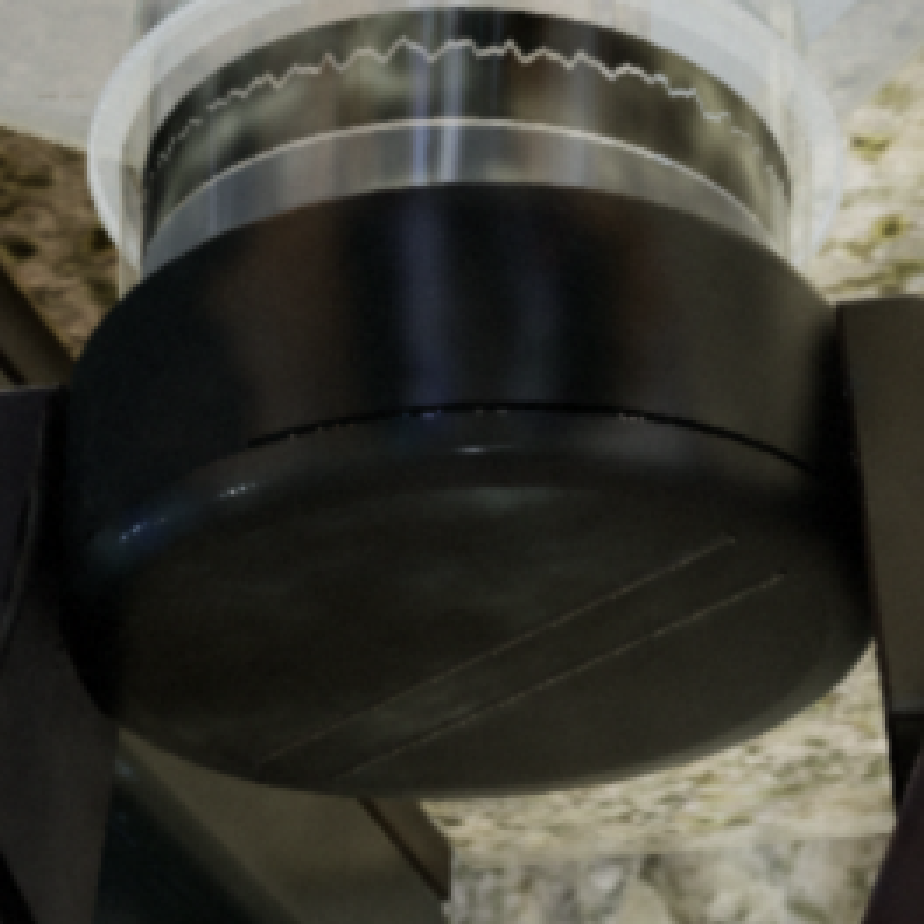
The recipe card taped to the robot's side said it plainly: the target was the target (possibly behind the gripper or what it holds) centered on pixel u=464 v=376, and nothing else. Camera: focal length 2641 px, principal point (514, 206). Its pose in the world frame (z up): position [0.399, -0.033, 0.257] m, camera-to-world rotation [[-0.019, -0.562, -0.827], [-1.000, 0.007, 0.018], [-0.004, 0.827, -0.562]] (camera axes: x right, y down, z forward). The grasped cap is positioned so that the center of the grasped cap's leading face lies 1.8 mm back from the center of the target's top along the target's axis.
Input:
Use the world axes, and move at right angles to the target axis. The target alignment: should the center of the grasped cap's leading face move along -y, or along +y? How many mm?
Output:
0 mm
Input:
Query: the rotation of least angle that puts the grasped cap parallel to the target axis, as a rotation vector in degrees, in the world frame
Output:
[-3, 0, 0]
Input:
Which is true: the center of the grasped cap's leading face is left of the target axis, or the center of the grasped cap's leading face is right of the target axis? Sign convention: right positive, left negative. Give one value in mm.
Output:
0
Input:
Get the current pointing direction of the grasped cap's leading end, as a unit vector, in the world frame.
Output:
[0.00, 0.06, -1.00]
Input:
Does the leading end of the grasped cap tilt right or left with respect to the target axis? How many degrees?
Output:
Left, 3°
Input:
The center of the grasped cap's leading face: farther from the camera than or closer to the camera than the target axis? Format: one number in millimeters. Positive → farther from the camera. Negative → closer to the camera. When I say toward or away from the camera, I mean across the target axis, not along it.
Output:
0
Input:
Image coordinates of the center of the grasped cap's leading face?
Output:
(463, 398)
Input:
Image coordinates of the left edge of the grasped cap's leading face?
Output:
(71, 412)
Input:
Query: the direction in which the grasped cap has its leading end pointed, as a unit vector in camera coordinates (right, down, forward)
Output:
[-0.06, -0.83, 0.56]
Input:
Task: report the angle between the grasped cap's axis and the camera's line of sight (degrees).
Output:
60°
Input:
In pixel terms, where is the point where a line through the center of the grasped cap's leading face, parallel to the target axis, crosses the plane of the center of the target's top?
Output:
(463, 377)
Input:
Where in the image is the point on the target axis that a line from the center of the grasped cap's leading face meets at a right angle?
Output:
(463, 397)
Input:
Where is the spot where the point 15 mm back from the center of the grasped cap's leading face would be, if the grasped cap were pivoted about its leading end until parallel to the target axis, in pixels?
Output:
(459, 592)
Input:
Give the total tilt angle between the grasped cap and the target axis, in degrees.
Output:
3°
